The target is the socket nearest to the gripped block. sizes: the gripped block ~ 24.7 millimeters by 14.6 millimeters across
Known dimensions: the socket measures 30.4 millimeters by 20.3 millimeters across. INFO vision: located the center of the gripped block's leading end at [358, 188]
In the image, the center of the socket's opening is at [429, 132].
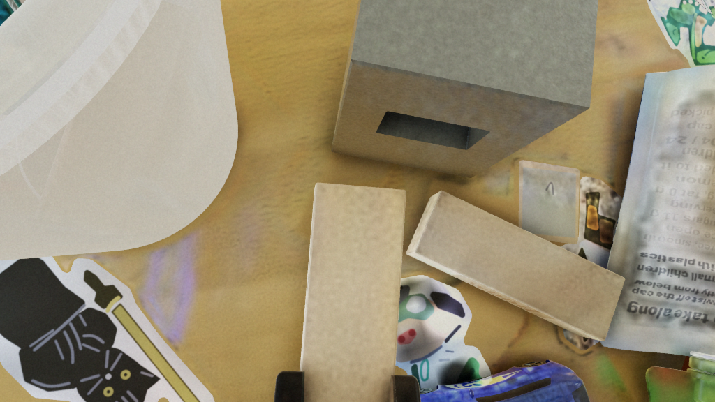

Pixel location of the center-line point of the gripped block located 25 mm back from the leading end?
[352, 277]
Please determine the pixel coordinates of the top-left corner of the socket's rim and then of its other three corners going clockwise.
[386, 110], [491, 131], [466, 150], [375, 132]
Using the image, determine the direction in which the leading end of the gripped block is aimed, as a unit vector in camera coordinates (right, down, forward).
[0.07, -0.99, 0.09]
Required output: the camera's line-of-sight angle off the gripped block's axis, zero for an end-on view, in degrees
83
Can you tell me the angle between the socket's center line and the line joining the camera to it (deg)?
71
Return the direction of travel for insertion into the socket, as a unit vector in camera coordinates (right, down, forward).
[0.16, -0.97, 0.17]
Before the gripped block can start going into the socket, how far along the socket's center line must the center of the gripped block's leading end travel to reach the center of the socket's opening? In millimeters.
21.8 mm
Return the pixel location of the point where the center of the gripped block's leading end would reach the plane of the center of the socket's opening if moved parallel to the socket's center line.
[370, 116]
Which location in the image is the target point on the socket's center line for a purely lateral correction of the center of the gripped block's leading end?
[420, 202]
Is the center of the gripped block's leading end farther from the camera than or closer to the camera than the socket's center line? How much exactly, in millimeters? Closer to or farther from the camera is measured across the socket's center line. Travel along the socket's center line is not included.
6.1 mm closer
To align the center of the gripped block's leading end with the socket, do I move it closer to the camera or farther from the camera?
Farther
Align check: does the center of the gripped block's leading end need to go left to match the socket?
No
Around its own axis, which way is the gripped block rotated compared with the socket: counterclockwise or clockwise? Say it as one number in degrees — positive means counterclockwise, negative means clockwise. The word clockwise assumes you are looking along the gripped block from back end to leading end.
-1
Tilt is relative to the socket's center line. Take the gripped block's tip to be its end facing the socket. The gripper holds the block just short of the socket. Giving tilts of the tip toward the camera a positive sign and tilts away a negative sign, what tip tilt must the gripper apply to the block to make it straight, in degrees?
-5°
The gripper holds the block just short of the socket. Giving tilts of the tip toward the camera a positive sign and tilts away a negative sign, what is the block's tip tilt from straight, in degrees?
+5°
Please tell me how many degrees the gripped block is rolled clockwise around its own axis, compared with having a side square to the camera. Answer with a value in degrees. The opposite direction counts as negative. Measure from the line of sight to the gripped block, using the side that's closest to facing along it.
6
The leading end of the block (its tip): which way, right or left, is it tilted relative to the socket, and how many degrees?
Left, 5°
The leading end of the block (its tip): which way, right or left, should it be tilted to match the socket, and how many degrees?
Right, 5°
